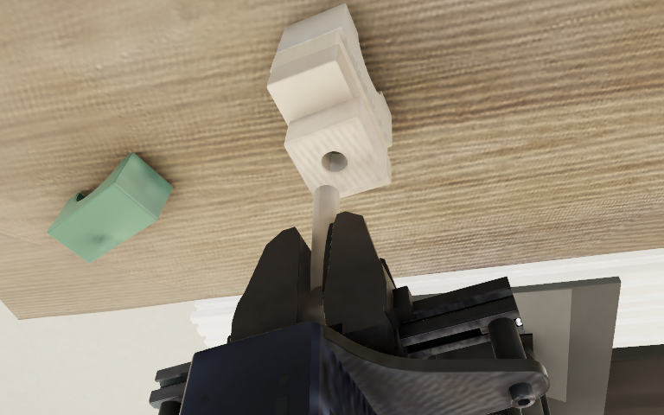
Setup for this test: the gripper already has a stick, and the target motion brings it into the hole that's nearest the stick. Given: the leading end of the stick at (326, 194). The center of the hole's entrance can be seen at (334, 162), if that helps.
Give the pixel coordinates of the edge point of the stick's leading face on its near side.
(327, 184)
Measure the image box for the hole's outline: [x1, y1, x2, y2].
[321, 152, 347, 173]
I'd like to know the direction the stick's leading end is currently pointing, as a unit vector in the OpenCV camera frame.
[0.00, -0.64, 0.77]
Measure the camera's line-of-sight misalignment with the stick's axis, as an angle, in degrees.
38°
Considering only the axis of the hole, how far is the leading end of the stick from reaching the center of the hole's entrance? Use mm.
15 mm
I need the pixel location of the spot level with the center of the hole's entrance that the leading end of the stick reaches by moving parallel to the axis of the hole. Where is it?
(329, 169)
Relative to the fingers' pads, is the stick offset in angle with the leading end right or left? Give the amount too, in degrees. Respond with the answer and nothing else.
0°
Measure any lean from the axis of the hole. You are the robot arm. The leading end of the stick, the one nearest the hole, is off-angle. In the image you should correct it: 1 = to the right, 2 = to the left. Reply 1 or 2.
1
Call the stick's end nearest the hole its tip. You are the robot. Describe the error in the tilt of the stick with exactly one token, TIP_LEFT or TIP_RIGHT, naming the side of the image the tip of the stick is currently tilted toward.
TIP_LEFT
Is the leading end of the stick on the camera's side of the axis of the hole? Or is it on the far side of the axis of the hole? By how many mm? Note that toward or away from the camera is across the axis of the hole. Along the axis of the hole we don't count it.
Far side, 3 mm
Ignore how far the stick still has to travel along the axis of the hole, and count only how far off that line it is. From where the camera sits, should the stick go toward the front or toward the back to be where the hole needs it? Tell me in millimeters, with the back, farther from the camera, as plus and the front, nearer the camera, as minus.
-3 mm
